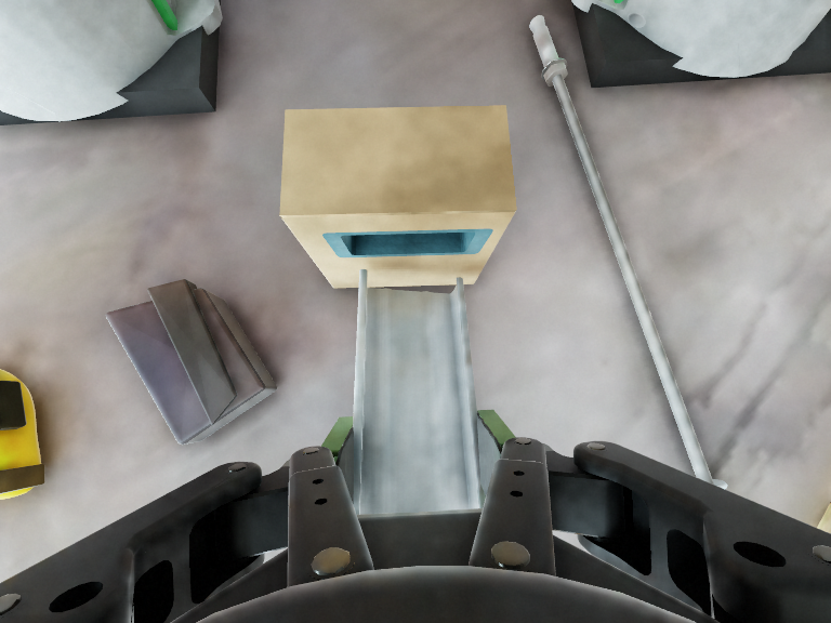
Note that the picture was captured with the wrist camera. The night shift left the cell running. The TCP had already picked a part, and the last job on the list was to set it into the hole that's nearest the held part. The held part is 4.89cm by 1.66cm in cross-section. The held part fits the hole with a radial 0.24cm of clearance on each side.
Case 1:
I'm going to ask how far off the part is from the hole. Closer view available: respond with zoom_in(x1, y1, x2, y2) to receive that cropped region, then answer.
zoom_in(240, 190, 610, 560)
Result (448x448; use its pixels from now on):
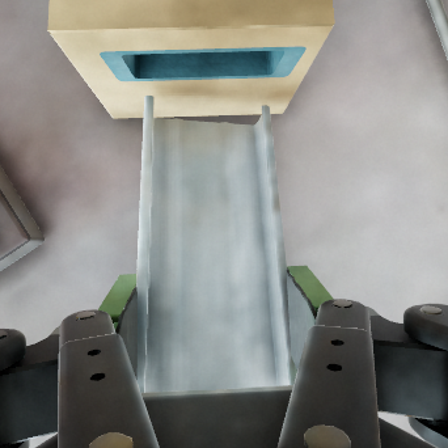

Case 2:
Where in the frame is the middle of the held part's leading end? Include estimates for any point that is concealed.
(205, 111)

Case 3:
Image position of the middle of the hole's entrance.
(203, 65)

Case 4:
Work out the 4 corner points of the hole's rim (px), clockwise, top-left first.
(121, 54), (285, 50), (275, 75), (132, 79)

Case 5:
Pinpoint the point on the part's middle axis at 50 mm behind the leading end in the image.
(209, 235)

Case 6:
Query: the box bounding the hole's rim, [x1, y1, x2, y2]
[121, 50, 285, 79]

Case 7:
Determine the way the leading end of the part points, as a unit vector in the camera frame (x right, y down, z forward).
[-0.03, -0.89, 0.45]

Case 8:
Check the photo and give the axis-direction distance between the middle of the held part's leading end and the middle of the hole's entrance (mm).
9.3 mm

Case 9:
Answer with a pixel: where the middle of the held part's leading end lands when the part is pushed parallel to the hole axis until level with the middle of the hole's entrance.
(204, 89)

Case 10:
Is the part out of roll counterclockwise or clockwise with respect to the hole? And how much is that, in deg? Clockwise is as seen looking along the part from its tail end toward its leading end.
Clockwise, 11 deg

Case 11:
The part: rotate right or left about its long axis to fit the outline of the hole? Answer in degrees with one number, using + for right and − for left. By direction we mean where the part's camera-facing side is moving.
-11

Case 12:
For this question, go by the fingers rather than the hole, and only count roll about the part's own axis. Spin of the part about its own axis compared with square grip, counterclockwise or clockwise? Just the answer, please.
Clockwise

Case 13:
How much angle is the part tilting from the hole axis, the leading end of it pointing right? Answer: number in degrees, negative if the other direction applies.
0

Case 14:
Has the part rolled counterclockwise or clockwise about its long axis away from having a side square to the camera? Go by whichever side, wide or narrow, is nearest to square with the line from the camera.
Clockwise

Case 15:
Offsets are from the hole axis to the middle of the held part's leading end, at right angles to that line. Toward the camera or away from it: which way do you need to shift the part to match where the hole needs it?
Toward

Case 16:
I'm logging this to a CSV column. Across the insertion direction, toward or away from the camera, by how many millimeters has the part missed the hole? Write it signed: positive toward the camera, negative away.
-24.1

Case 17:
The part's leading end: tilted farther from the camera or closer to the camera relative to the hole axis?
Farther

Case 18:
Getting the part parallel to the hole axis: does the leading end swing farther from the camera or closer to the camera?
Closer

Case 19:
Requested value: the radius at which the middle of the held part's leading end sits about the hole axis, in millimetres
24.1 mm
